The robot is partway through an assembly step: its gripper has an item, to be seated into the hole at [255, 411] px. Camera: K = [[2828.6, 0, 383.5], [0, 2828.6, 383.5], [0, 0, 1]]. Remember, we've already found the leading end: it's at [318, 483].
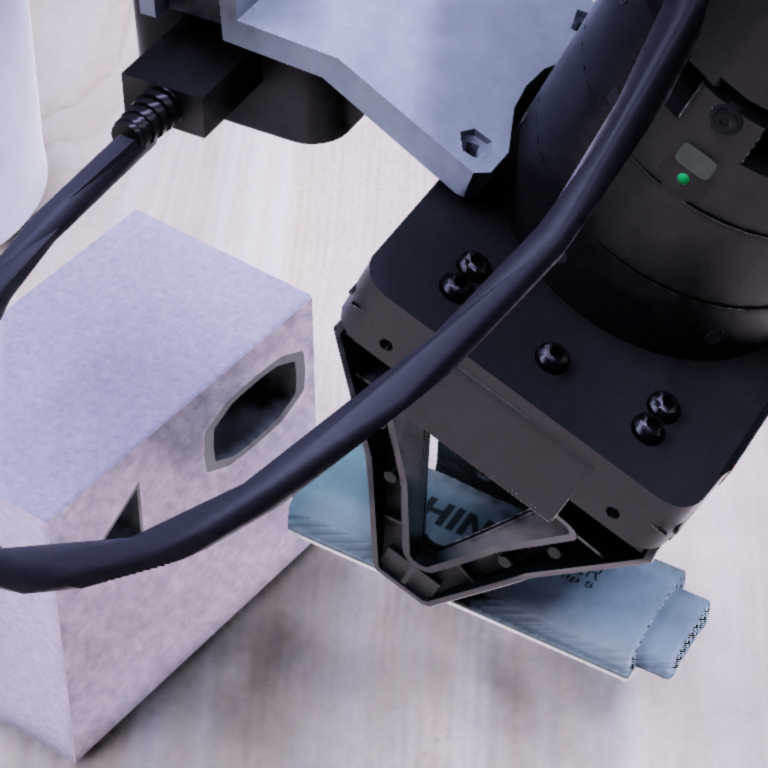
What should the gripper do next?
Tilt the item's tail end 5° down in the image and 7° closer to the camera, pivoting on its leading end. Shift the item 7 mm up in the image and 14 mm closer to the camera. Then push it straight in.
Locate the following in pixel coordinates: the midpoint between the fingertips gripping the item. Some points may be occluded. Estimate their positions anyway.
[434, 531]
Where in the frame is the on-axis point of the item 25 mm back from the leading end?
[429, 530]
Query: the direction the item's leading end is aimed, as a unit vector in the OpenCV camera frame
[-0.88, -0.35, 0.33]
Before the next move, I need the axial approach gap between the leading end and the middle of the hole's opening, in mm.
12
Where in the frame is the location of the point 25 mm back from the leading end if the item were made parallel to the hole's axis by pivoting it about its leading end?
[419, 537]
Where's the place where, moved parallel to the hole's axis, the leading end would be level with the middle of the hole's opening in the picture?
[269, 458]
